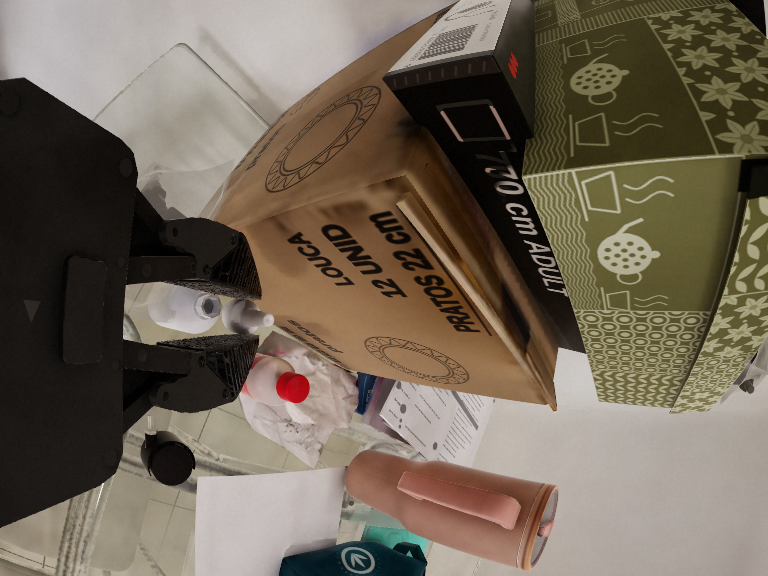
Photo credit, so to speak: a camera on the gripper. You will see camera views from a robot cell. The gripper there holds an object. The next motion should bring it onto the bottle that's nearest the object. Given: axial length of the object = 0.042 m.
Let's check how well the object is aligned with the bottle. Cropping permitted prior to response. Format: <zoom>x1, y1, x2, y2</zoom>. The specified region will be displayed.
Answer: <zoom>170, 290, 290, 410</zoom>
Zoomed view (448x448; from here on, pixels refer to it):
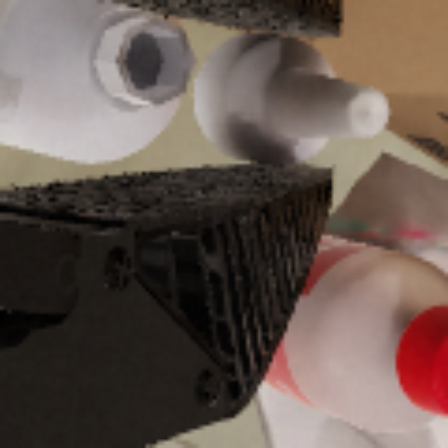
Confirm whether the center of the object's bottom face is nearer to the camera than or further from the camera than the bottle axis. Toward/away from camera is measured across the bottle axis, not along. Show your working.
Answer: Leading end at (249, 97), bottle at (156, 61)
Gap along the axis ≈ 25.4 mm
Pushed straight on, it lands at (186, 93)
Its miss has a component of 30.7 px further from the camera
Scale that way ≈ 5.36 px/mm
Offset = 30.7 / 5.36 = 5.7 mm
=> further
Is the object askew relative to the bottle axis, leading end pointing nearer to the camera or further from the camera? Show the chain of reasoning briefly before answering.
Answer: If it were straight, the object would be seen about 26° from end-on
It's seen about 21° from end-on
Its rear end leans 26 - 21 = 5° nearer to the camera, so its leading end points further from the camera
=> further
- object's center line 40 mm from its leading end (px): (363, 111)
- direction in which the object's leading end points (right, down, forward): [-0.71, 0.02, 0.71]
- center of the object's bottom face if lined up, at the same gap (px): (217, 62)
